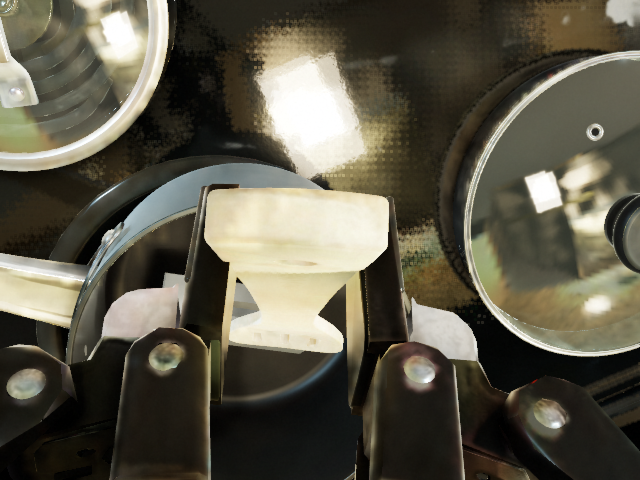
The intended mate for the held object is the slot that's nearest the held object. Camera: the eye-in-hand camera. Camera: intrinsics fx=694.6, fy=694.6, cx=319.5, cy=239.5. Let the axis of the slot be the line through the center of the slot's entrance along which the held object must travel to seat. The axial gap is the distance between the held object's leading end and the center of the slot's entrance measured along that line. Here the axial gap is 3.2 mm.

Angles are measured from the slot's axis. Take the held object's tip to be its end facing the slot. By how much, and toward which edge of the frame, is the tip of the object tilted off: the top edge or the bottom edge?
3° toward the top edge
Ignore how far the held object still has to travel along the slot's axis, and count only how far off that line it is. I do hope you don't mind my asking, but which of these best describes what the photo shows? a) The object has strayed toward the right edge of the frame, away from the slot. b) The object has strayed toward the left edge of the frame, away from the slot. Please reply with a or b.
a
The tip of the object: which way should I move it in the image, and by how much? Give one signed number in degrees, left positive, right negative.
9°
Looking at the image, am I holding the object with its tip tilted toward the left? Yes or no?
No
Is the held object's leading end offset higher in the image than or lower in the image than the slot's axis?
lower
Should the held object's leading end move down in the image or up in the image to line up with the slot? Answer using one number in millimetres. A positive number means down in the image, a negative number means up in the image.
-18
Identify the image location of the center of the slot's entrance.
[248, 310]
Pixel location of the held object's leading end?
[283, 343]
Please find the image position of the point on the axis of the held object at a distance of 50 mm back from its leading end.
[284, 336]
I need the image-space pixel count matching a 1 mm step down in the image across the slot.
1.8
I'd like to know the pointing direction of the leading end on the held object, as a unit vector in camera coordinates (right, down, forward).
[-0.06, 0.21, 0.98]
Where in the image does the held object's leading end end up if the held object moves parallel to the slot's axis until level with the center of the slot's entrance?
[282, 343]
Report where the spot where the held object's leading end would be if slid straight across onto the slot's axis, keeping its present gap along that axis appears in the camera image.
[248, 309]
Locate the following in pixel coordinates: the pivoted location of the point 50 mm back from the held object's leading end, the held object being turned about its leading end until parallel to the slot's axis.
[300, 331]
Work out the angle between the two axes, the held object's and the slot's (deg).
9 degrees
